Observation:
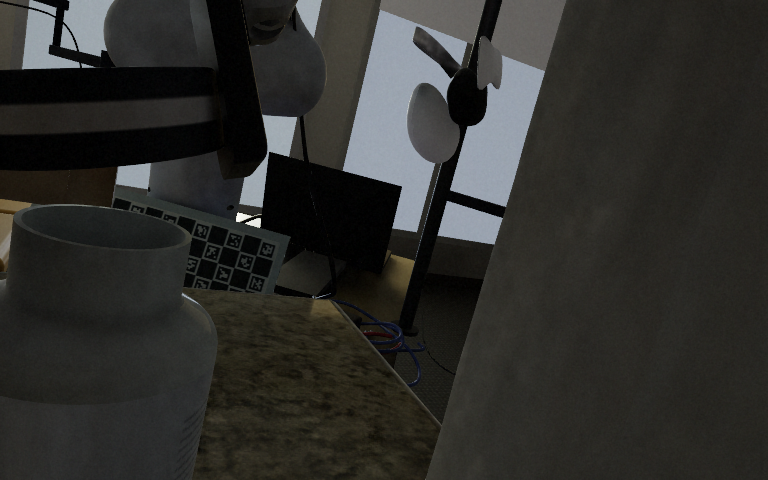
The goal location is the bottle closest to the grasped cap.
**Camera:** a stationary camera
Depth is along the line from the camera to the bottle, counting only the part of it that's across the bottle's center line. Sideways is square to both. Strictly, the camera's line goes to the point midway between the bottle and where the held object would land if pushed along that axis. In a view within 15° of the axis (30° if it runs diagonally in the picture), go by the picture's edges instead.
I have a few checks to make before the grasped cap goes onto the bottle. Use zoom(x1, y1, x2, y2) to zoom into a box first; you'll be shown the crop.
zoom(0, 0, 370, 370)
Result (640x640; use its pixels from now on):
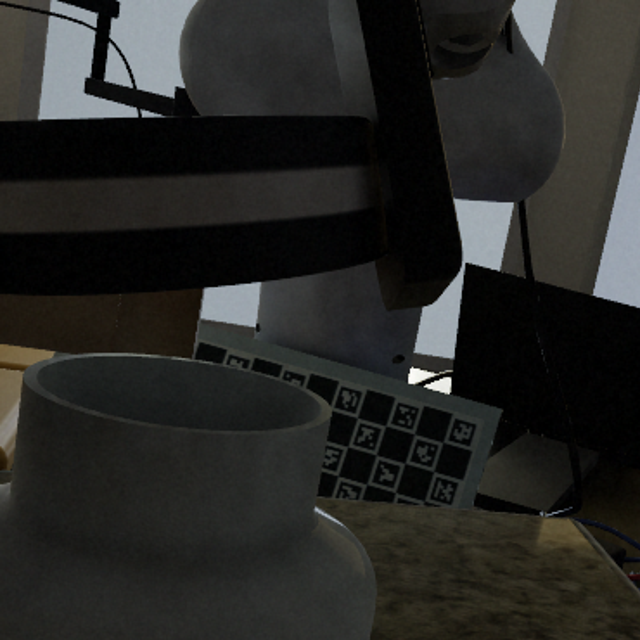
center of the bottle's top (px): (188, 390)
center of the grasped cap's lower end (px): (197, 264)
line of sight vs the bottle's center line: 75 degrees
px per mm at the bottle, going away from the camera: 2.3
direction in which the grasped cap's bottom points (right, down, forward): [0.03, 0.95, 0.30]
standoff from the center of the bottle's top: 15.6 mm
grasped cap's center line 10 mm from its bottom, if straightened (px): (211, 169)
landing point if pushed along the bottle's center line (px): (177, 404)

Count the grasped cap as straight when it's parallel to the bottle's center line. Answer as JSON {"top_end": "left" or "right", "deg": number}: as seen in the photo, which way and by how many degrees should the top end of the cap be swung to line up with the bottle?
{"top_end": "right", "deg": 17}

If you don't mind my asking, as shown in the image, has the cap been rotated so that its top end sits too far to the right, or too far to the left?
Its top end sits 17° too far to the left.

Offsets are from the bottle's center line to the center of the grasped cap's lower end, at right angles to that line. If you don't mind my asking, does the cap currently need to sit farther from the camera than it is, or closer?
farther

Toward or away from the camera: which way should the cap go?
Away from the camera
